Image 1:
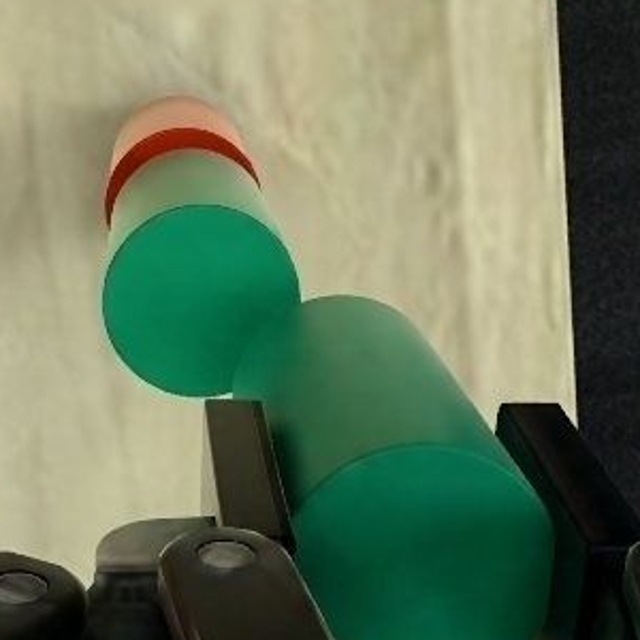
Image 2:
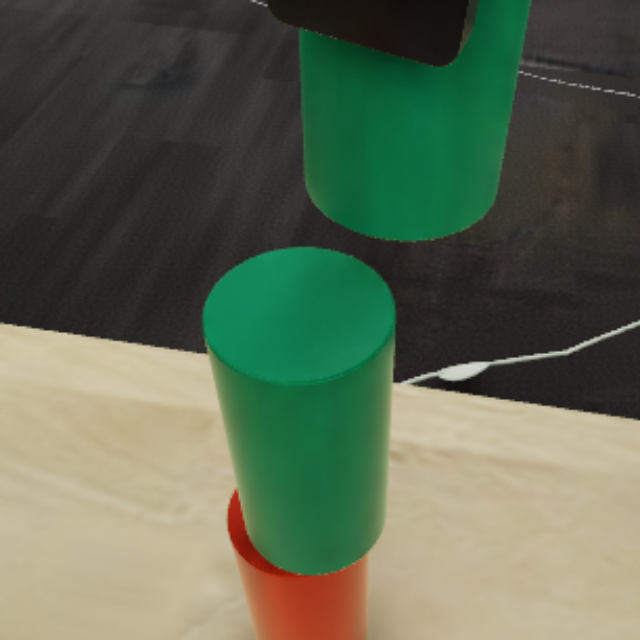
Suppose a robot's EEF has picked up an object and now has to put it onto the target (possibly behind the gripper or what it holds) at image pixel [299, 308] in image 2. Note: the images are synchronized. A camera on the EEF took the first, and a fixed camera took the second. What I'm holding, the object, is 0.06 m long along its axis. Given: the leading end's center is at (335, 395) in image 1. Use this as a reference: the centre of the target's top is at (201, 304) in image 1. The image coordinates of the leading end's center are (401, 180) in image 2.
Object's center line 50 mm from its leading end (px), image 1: (399, 541)
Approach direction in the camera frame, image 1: [0.02, -0.33, 0.95]
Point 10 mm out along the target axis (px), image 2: (295, 259)
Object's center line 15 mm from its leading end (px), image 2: (407, 92)
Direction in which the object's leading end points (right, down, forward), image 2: [-0.06, 0.69, 0.72]
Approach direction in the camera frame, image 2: [-0.03, 0.69, 0.73]
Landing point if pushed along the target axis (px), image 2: (398, 247)
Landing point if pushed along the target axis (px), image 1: (324, 368)

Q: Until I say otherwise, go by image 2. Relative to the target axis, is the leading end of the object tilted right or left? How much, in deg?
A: Left, 1°

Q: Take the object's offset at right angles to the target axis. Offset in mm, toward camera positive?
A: -14 mm

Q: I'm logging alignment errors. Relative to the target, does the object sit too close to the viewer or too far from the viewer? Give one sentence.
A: It sits too far from the viewer.
